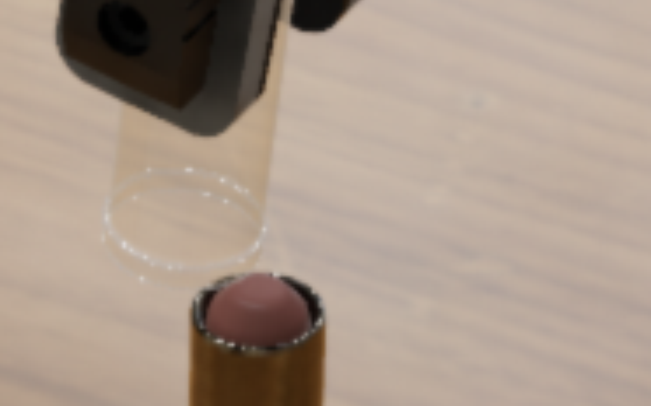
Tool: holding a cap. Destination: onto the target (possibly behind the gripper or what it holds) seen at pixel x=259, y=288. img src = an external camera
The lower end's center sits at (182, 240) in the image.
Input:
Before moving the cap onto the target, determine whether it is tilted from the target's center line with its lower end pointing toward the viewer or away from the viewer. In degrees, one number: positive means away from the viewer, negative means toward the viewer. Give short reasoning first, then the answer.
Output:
Lower end at (182, 240)
10 mm back along its center line: (191, 168)
If it were straight, that would be at (183, 165)
The difference has a component of 2.3 px toward the viewer
At about 5.24 px/mm, that's 2.3 / 5.24 = 0.4 mm
Its top leans asin(0.4 / 10) = 2° that way, so its lower end points away from the viewer
Answer: +2

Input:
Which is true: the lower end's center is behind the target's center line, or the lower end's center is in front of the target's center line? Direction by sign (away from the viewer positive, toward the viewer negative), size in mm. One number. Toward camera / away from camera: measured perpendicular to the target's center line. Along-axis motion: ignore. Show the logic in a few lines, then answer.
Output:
Lower end at (182, 240), target at (259, 288)
Gap along the axis ≈ 3.0 mm
Pushed straight on, it lands at (182, 262)
Its miss has a component of 24.0 px away from the viewer
Scale that way ≈ 5.33 px/mm
Offset = 24.0 / 5.33 = 4.5 mm
Answer: +4.5

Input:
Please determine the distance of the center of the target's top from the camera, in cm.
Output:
63.8 cm

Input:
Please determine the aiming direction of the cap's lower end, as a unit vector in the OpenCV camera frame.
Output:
[-0.11, 0.77, 0.63]

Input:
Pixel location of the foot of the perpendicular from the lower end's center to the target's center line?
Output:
(259, 265)
